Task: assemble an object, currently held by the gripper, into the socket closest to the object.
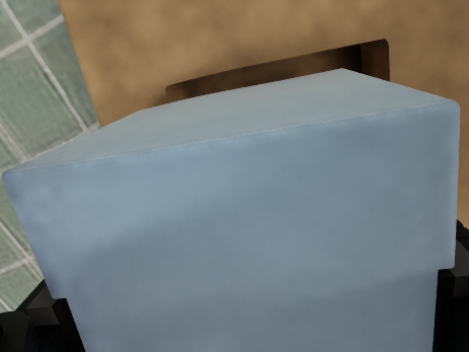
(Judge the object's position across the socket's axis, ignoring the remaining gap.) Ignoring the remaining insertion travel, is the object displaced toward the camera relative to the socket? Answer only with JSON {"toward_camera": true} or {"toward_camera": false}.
{"toward_camera": false}

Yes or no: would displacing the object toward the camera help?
Yes

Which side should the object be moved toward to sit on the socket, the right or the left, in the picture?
right

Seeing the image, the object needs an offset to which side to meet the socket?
The right

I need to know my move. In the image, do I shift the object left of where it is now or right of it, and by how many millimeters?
Right of it, 12 mm
